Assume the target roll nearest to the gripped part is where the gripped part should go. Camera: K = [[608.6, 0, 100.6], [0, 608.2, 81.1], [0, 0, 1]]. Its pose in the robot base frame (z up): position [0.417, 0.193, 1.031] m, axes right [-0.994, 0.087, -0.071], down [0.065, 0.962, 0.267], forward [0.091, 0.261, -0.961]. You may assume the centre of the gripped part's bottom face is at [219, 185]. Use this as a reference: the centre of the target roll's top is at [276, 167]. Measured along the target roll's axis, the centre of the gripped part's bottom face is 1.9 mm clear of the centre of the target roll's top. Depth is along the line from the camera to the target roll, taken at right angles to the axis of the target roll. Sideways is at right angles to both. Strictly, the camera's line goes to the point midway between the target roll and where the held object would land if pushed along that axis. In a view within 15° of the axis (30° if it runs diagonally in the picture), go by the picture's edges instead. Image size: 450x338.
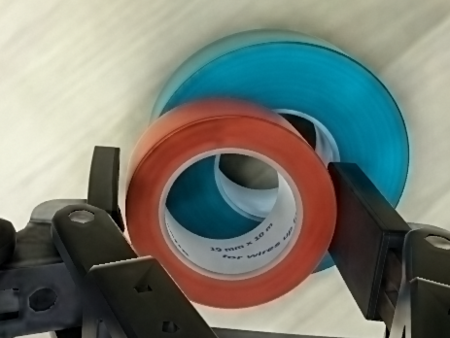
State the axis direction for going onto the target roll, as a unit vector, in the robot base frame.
[0.00, 0.00, -1.00]

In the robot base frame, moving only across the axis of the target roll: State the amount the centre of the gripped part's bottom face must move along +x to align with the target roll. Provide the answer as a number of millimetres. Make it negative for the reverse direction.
-16.2

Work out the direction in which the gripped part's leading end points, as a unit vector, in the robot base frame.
[0.02, 0.06, -1.00]

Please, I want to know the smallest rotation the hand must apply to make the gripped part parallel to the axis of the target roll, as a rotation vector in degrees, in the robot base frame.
[-4, 1, 0]

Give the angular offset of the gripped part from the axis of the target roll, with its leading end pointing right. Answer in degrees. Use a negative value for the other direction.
-2

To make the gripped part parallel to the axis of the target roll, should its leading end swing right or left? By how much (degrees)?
2° right

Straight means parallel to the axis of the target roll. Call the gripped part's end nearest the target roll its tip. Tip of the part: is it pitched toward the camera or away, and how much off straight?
Away, 3°

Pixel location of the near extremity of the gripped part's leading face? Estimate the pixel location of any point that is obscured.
[185, 100]

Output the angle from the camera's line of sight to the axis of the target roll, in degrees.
26

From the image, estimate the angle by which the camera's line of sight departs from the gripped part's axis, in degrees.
23

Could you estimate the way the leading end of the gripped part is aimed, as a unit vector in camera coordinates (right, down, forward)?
[0.06, -0.21, 0.98]

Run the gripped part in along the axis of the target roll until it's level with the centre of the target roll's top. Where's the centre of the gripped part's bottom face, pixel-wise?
[218, 182]

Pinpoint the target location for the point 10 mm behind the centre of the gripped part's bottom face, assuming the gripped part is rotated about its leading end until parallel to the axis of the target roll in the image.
[223, 201]

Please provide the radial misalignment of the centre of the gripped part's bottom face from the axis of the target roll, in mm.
16.6
